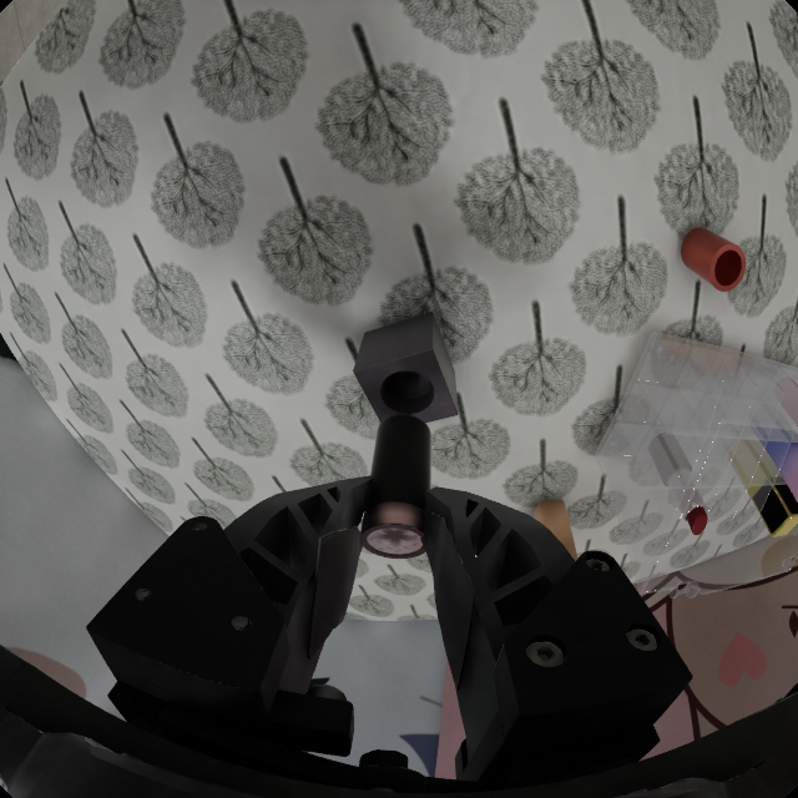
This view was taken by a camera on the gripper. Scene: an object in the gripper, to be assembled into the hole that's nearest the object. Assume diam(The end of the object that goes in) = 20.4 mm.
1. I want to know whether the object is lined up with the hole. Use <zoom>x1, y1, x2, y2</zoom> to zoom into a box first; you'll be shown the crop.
<zoom>280, 340, 540, 600</zoom>
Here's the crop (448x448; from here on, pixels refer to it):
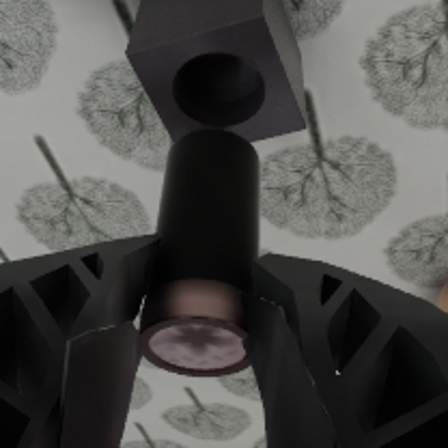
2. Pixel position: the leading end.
(213, 163)
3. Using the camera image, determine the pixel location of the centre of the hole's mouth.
(218, 91)
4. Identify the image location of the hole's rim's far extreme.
(215, 126)
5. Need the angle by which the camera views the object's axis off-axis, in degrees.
44 deg
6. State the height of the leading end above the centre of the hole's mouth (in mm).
19.9 mm
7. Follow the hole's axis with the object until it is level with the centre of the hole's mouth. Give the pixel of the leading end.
(218, 106)
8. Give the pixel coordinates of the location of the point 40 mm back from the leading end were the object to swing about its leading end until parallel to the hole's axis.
(198, 320)
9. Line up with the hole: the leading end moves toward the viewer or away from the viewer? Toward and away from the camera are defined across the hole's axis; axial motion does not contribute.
toward
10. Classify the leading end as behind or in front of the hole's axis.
behind
